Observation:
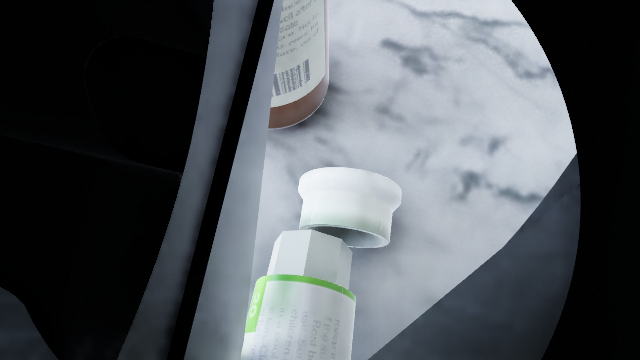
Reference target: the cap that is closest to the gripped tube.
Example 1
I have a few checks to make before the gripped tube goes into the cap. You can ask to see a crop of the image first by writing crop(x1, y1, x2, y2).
crop(210, 120, 450, 360)
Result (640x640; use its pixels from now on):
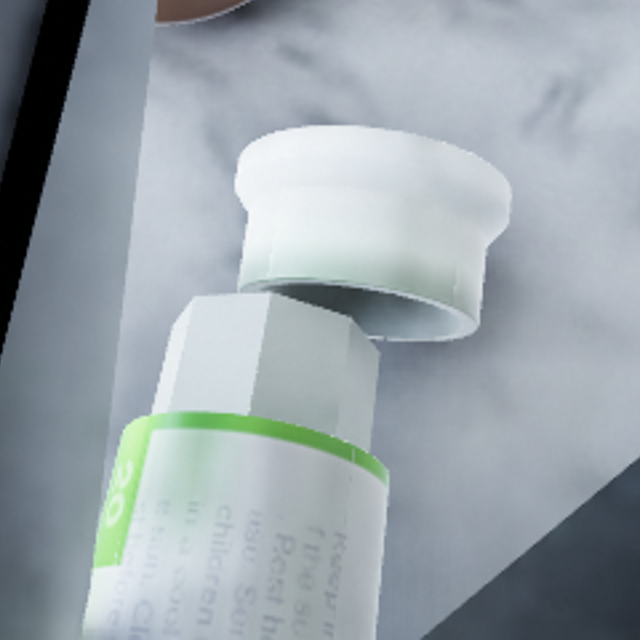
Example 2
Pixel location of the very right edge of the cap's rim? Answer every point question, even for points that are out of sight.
(462, 329)
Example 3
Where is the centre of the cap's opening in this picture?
(356, 313)
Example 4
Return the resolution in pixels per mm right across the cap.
8.4
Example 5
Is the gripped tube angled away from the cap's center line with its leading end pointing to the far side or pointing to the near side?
far side
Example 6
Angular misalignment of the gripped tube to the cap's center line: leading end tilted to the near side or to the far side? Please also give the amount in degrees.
13 degrees to the far side
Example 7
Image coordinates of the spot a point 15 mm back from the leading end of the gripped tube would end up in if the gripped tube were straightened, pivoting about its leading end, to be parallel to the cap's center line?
(253, 474)
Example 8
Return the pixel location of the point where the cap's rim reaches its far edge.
(349, 333)
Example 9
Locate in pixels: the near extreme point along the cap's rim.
(364, 288)
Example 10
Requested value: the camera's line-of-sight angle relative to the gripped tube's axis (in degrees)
67
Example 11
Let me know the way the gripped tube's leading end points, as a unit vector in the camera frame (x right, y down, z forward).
[0.15, -0.82, 0.55]
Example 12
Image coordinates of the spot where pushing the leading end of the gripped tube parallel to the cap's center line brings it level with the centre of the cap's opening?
(282, 296)
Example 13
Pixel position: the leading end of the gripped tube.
(275, 338)
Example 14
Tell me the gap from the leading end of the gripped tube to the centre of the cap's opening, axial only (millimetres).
5.0
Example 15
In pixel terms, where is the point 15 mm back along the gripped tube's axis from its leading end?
(253, 469)
